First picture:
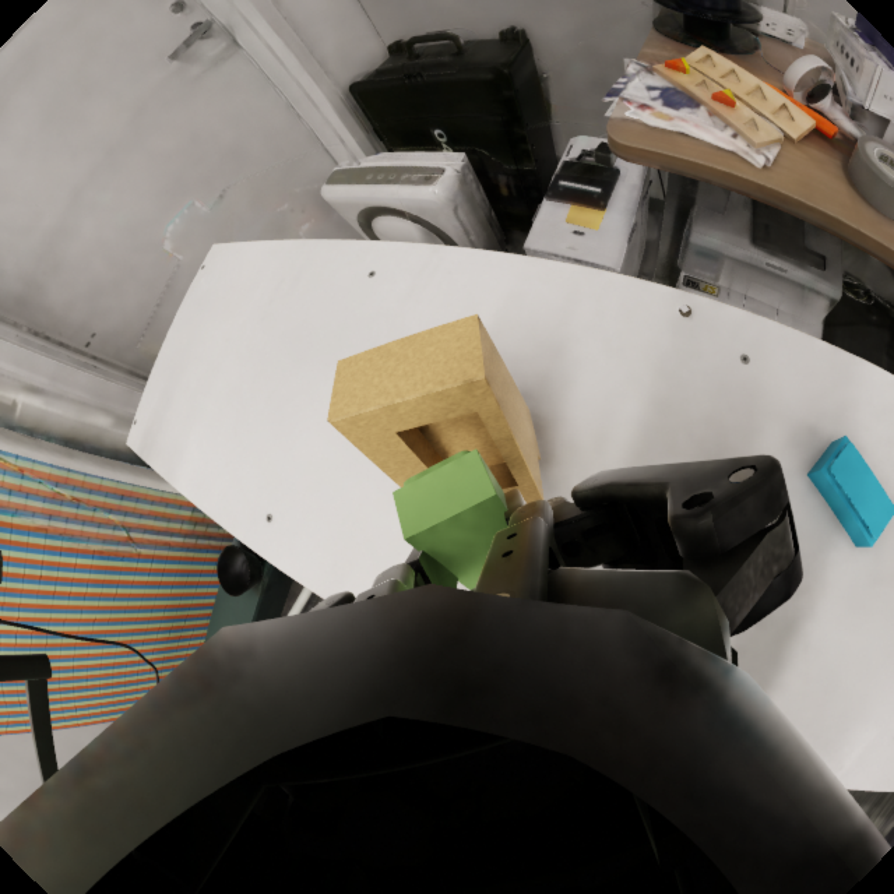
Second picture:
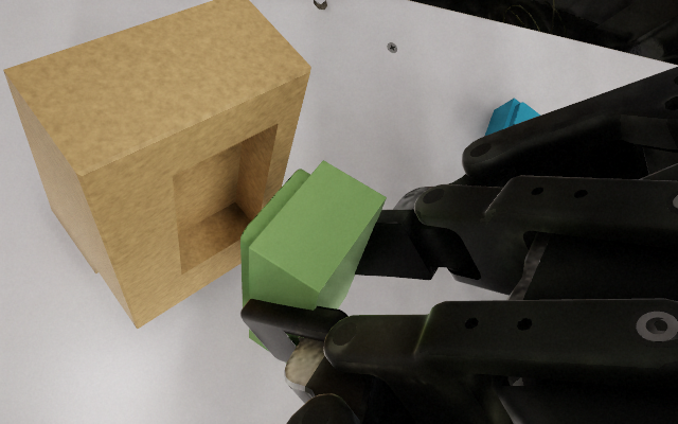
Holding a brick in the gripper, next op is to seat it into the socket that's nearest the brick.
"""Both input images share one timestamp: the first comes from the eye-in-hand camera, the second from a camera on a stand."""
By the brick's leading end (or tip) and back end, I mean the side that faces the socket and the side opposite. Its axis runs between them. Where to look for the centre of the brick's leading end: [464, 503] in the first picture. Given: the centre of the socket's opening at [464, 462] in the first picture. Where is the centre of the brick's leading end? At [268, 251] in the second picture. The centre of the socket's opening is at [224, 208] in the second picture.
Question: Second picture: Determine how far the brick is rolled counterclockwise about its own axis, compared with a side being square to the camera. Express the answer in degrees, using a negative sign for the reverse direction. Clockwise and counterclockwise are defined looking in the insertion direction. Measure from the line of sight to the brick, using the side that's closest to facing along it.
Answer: -24
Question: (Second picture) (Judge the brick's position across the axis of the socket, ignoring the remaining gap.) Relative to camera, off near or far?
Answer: Near
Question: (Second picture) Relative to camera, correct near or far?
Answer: Far
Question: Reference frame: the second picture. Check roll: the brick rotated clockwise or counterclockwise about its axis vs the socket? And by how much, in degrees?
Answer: Counterclockwise, 1 degree
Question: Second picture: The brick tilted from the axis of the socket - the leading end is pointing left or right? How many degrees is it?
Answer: Left, 18 degrees
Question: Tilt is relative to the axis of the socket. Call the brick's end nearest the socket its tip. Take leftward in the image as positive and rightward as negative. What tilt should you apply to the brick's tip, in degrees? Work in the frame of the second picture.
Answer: -18°
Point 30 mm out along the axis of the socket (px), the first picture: [468, 528]
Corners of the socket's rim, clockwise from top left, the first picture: [395, 432], [477, 411], [518, 485], [455, 498]
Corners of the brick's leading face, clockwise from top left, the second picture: [301, 163], [287, 262], [242, 321], [239, 234]
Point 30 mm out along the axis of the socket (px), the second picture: [281, 281]
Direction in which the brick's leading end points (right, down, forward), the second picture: [-0.84, -0.51, 0.17]
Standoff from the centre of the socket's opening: 21.4 mm
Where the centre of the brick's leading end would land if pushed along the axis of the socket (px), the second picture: [227, 199]
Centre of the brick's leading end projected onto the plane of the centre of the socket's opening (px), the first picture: [462, 456]
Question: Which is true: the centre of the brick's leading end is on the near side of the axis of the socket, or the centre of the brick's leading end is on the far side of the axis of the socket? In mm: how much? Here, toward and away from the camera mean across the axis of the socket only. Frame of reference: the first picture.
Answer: Near side, 5.1 mm
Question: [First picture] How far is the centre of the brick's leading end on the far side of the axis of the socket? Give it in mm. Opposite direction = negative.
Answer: -5.1
